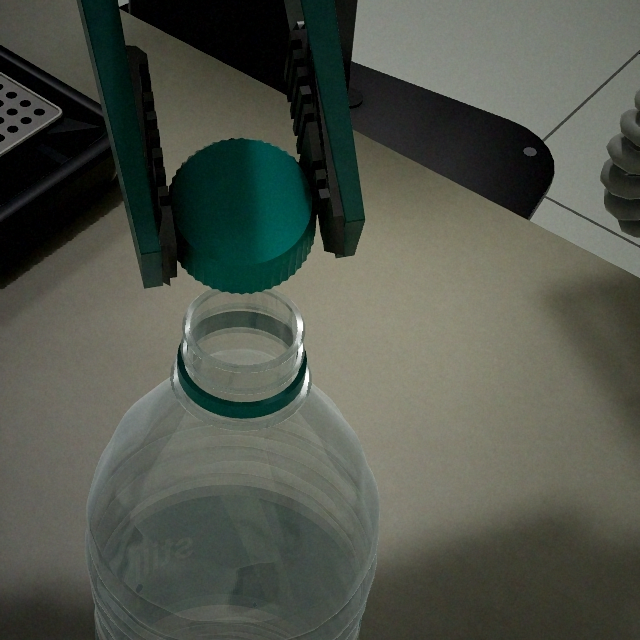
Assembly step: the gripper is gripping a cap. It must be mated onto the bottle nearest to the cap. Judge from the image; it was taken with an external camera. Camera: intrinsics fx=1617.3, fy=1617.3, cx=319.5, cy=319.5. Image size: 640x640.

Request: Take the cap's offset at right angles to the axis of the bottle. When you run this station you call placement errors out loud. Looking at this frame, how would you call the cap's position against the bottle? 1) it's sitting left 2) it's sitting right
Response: 1
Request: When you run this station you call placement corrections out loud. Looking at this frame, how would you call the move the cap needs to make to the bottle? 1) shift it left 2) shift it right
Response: 2
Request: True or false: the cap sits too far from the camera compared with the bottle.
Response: True
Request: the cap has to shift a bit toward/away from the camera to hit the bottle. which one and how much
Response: toward, 2.4 mm
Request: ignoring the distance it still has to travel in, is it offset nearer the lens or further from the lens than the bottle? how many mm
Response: further from the lens, 2.4 mm
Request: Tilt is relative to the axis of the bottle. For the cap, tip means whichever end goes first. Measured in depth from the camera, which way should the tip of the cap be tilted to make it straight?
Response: Toward the camera
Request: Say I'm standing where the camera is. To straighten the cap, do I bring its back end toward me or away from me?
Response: Away
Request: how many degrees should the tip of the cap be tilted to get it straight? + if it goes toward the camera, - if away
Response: +21.2°
